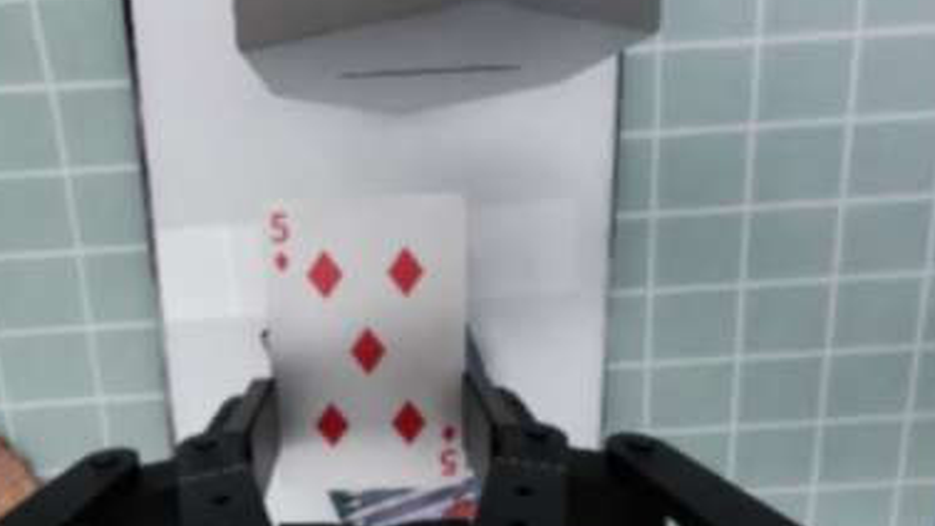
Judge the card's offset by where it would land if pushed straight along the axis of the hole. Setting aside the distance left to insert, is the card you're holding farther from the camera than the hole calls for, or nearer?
Nearer

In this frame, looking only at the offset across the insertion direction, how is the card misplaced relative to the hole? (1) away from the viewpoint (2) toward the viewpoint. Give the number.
2

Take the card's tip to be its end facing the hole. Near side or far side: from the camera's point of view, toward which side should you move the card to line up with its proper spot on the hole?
Far side

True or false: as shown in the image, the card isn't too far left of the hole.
False

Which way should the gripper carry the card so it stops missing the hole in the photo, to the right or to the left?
It should carry it to the right.

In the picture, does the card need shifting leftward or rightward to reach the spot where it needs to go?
It needs shifting rightward.
